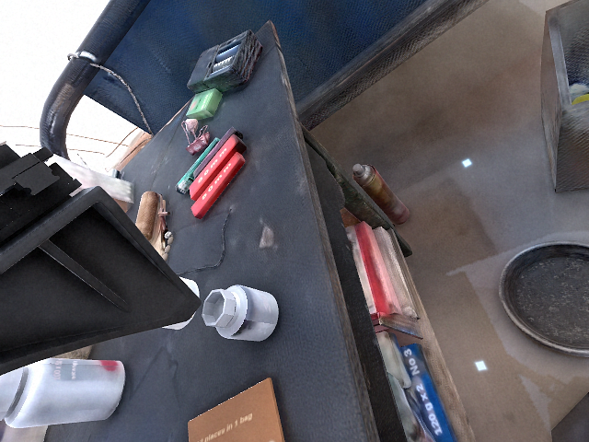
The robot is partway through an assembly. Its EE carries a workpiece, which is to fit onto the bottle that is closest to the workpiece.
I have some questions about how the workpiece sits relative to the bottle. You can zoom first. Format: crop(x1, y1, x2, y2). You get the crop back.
crop(150, 250, 250, 350)
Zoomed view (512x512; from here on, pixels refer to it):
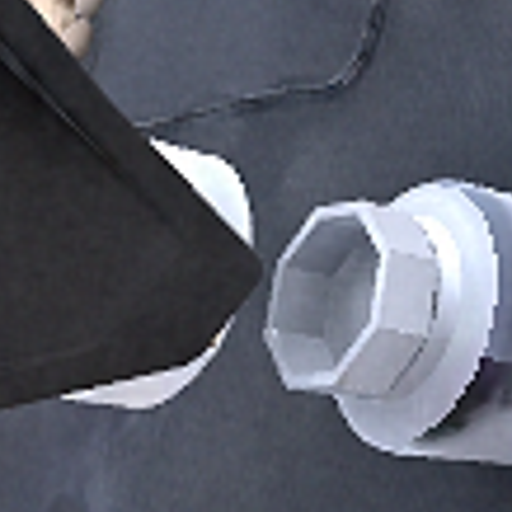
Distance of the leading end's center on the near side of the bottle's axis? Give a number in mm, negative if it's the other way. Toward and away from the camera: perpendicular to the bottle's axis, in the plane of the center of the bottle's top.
-7.7
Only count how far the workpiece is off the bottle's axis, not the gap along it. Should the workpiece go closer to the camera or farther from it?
Closer
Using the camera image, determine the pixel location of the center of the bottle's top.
(324, 292)
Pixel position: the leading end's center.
(183, 280)
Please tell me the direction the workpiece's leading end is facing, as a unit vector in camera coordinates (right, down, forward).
[0.61, 0.38, 0.69]
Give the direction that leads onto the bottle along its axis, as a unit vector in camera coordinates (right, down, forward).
[0.61, 0.37, 0.70]
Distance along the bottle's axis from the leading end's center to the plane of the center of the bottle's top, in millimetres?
13.3 mm
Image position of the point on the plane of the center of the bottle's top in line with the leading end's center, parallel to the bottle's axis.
(282, 299)
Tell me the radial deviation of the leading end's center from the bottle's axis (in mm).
7.9 mm
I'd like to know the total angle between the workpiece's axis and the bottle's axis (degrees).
1°
